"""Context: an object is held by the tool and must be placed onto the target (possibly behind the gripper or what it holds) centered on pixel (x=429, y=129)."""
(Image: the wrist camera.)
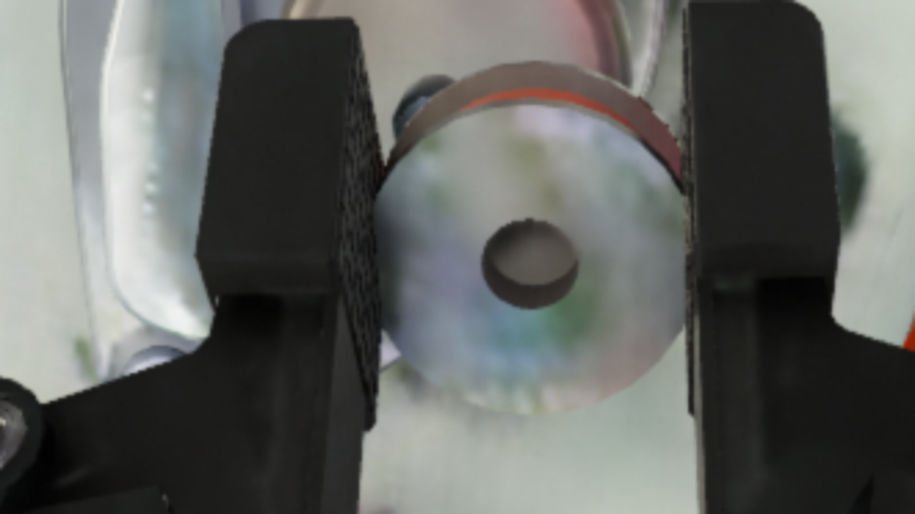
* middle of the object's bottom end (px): (536, 214)
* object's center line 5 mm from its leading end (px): (533, 243)
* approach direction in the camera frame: [0.09, -0.34, 0.94]
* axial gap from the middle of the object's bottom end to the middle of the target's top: 8.2 mm
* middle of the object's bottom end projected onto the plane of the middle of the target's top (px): (542, 176)
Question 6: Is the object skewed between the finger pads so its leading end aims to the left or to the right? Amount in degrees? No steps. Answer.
right, 1°
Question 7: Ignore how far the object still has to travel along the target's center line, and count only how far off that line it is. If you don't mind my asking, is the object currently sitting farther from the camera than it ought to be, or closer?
farther
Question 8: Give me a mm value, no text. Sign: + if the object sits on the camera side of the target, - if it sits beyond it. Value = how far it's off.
-1.4
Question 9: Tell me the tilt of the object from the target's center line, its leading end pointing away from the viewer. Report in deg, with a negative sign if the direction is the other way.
-3
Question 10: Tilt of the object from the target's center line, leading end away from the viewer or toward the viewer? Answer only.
toward
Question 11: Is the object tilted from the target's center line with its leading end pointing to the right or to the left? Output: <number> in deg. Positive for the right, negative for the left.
-1
